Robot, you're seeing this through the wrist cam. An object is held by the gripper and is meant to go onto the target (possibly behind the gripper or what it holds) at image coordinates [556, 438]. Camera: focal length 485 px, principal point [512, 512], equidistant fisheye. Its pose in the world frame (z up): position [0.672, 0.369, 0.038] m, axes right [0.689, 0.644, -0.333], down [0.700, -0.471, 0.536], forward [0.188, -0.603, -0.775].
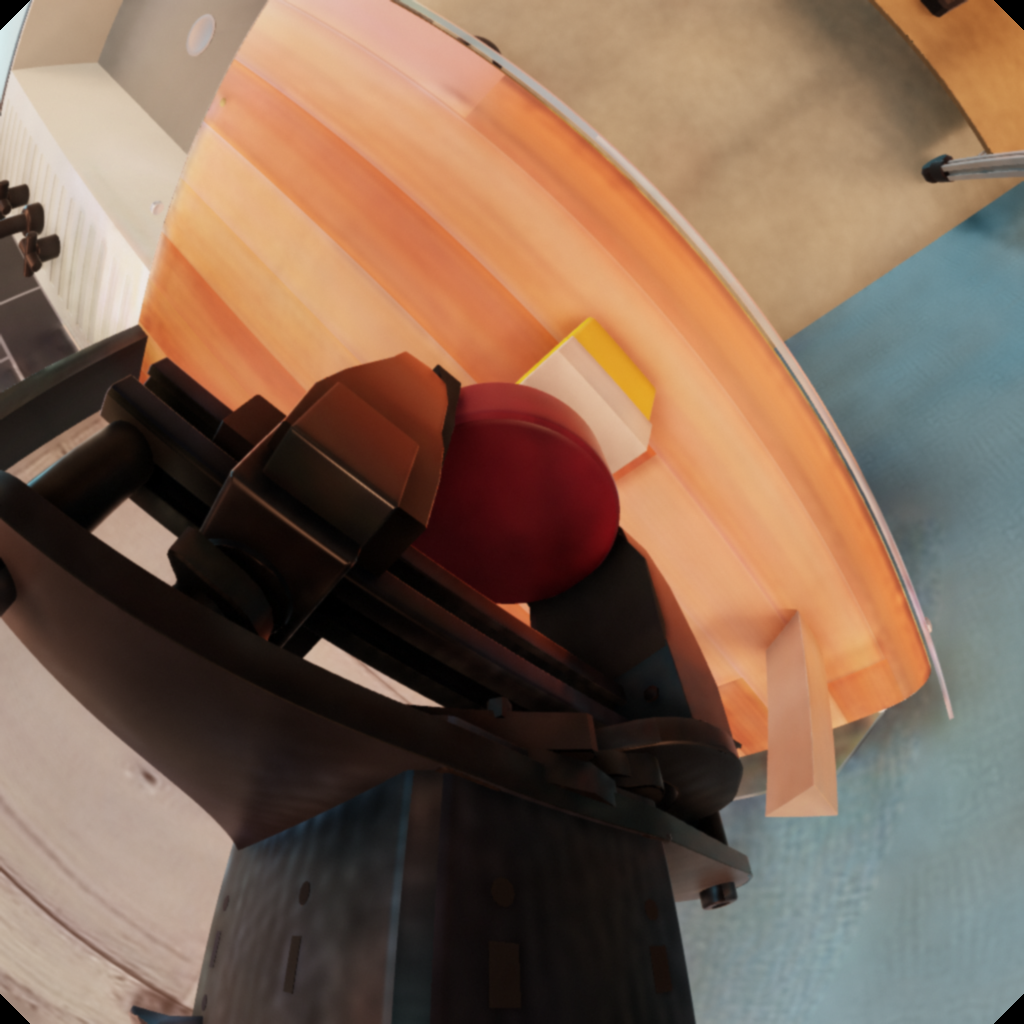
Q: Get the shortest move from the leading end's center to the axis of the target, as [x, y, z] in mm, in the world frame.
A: [4.0, 4.8, 0.0]
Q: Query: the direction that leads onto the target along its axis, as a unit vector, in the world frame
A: [0.00, 0.00, -1.00]
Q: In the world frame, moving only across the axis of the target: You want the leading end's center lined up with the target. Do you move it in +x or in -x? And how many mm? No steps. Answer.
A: +x, 4 mm
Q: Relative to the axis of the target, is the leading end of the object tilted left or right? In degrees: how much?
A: Left, 17°
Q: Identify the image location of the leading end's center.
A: [500, 477]
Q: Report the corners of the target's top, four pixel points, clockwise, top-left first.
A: [471, 428], [557, 348], [648, 451], [554, 514]
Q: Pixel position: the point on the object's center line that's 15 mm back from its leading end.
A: [494, 523]
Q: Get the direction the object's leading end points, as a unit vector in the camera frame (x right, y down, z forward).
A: [0.05, -0.58, 0.81]
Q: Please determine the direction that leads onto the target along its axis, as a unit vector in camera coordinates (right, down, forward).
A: [0.33, -0.54, 0.78]
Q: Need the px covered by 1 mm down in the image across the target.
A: 4.0
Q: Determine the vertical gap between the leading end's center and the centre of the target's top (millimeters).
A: 19 mm
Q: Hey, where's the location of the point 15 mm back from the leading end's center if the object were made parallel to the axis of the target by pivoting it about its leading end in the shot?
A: [469, 519]
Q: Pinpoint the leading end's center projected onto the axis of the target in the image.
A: [530, 479]
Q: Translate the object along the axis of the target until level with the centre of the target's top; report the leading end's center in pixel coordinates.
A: [529, 437]
